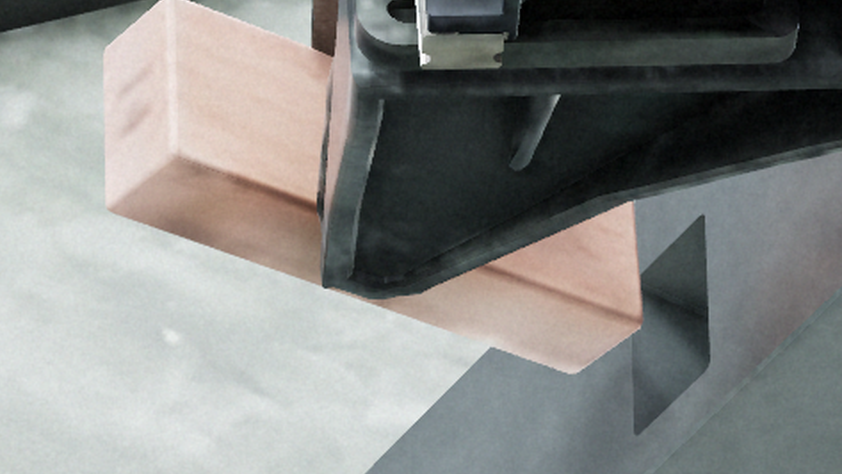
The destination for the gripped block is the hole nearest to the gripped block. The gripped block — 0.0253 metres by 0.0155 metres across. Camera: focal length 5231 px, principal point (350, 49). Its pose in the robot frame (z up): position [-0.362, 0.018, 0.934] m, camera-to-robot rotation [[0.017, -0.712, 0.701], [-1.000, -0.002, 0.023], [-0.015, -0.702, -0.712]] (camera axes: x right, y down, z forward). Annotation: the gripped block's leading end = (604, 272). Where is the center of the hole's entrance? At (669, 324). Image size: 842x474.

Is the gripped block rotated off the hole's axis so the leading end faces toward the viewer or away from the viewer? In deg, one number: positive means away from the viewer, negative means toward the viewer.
+8

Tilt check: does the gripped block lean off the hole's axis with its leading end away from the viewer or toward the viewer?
Away

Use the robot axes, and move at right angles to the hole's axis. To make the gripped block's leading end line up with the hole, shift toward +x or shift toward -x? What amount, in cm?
-x, 0.02 cm

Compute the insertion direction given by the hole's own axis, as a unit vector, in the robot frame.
[0.00, -0.84, -0.54]

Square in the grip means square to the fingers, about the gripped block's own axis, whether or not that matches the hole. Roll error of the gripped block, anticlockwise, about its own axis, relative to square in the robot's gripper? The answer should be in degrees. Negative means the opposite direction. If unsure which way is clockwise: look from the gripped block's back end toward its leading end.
-2

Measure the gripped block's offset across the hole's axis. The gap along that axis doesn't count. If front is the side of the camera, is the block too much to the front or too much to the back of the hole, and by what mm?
Too much to the front, 2.4 mm.

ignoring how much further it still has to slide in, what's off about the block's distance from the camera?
it's too close

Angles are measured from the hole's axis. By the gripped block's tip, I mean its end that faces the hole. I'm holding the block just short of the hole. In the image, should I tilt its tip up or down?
Down

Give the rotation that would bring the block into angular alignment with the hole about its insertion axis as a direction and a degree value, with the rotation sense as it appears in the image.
anticlockwise 6 deg

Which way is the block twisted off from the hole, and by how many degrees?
Clockwise, 6°

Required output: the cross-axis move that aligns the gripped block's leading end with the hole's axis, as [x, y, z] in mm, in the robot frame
[-0.2, 2.0, -3.2]

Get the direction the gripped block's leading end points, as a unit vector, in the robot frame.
[0.15, -0.80, -0.58]

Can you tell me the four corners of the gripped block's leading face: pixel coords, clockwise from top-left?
(563, 219), (634, 166), (647, 327), (574, 379)

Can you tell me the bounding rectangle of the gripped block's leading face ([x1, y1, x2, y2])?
[563, 166, 647, 379]

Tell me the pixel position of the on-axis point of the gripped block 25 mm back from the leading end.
(454, 217)

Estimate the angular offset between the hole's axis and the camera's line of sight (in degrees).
64 degrees

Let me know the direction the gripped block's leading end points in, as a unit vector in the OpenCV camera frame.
[0.81, 0.31, 0.50]

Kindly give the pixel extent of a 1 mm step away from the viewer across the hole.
3.3

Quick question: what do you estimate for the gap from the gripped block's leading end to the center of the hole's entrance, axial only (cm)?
1.31 cm

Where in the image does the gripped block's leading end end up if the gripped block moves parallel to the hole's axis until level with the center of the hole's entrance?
(685, 307)
